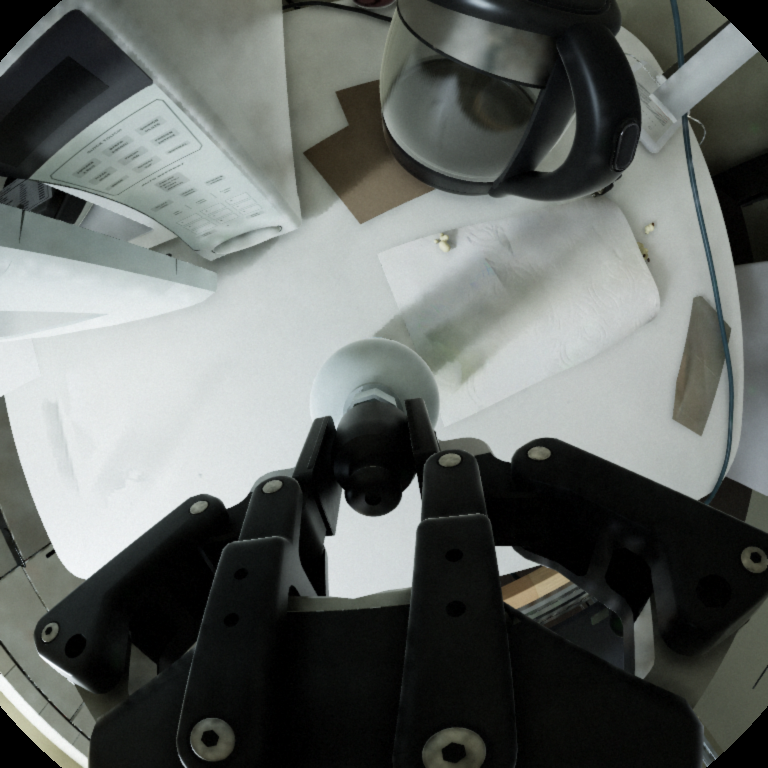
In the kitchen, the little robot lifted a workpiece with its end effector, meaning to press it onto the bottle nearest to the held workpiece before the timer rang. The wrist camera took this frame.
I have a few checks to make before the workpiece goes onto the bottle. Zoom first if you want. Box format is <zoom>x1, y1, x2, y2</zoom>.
<zoom>300, 350, 480, 530</zoom>
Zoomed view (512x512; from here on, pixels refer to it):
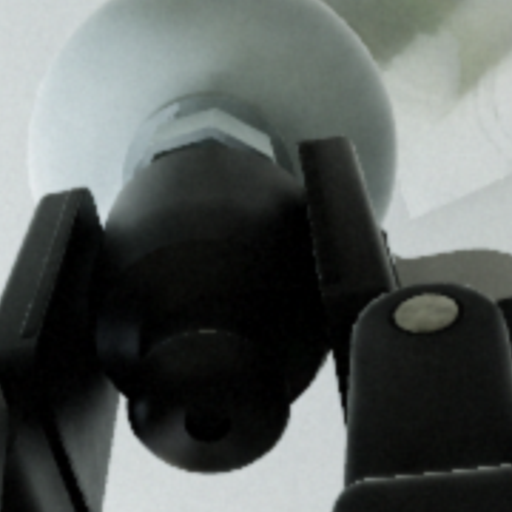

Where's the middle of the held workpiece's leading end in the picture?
[213, 243]

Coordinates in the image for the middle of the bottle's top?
[203, 210]

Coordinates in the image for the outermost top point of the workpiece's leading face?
[212, 141]

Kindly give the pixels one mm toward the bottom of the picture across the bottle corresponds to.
7.4

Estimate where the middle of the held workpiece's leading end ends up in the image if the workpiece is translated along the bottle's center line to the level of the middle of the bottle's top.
[215, 231]

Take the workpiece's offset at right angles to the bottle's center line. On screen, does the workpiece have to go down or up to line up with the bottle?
Up

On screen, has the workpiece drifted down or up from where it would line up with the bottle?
Down

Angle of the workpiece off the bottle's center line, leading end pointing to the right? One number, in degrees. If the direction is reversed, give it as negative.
-1

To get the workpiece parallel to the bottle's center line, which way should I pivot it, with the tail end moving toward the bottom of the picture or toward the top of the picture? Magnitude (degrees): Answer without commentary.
11 degrees up

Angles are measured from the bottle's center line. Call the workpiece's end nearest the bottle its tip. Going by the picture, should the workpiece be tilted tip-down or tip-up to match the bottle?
tip-down
